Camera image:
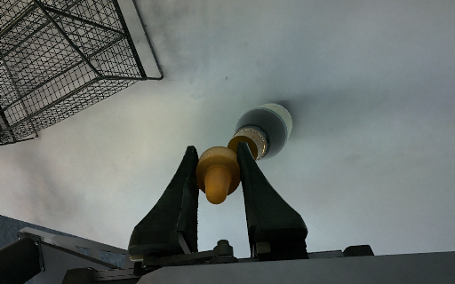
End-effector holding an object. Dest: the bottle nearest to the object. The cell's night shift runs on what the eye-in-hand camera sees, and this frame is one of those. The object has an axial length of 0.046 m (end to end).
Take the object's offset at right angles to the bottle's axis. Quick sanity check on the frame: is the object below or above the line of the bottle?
Below

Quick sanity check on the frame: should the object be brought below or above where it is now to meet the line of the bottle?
Above

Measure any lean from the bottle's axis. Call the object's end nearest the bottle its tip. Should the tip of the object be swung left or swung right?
It should be swung right.

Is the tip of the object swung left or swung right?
It's swung left.

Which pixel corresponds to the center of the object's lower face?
(219, 166)

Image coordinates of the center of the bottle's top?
(242, 151)

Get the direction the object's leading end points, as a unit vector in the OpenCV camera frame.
[0.00, -0.26, 0.97]

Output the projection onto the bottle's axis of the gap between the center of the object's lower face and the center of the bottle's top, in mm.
20.1

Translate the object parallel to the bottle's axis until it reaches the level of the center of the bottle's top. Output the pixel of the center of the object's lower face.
(228, 158)
